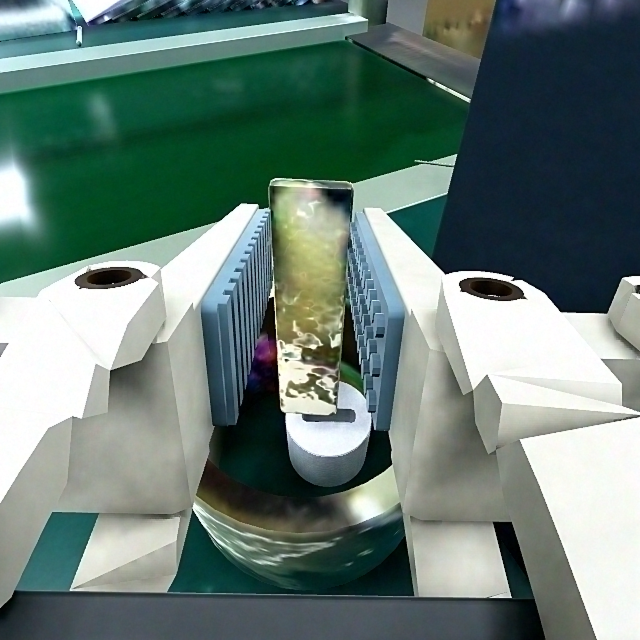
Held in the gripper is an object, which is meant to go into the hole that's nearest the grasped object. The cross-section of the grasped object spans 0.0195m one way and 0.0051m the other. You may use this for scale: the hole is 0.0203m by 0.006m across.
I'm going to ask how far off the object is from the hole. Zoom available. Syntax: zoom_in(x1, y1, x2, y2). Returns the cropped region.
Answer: zoom_in(150, 190, 460, 500)
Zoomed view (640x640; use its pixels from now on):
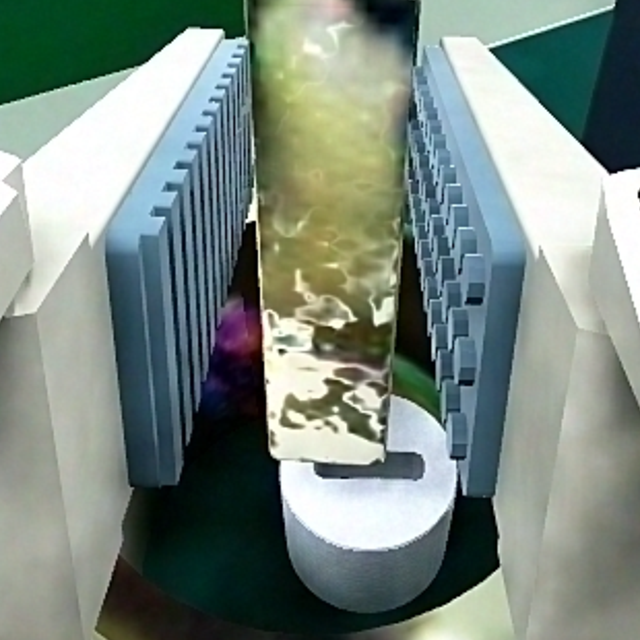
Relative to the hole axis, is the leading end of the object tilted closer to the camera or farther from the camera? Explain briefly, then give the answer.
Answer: Leading end at (327, 455)
50 mm back along its center line: (330, 213)
If it were straight, that would be at (322, 249)
The difference has a component of 38.4 px farther from the camera
At about 5.52 px/mm, that's 38.4 / 5.52 = 7.0 mm
Its top leans asin(7.0 / 50) = 8° that way, so its leading end points closer to the camera
Answer: closer
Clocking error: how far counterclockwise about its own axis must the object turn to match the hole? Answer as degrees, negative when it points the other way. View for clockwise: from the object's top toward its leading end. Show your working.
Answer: Across its leading end, its midline runs from (270, 451) to (385, 458)
Matched to the hole, that would run from (270, 452) to (385, 457)
So it's rolled about 2° clockwise
Answer: +2
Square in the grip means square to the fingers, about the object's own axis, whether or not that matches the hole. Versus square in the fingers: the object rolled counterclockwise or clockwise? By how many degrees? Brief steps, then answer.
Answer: Across its leading end, its midline runs from (270, 451) to (385, 458)
Square in the fingers, that would run from (270, 454) to (385, 456)
So it's rolled about 3° clockwise
Answer: 3° clockwise
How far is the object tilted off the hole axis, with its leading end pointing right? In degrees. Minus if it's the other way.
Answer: -1
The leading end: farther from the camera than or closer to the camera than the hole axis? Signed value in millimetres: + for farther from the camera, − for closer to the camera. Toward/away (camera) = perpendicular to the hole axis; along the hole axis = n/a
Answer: -5.5
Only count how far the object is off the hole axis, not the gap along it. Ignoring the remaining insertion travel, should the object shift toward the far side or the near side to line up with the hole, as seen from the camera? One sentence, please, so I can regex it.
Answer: It should shift toward the far side.
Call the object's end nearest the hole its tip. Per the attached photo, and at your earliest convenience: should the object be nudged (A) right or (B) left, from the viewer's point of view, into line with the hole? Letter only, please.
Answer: A
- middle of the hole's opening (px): (369, 464)
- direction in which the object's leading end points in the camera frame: [-0.02, 0.77, 0.64]
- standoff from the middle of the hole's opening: 12.7 mm
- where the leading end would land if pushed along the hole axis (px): (328, 492)
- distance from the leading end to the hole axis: 9.1 mm
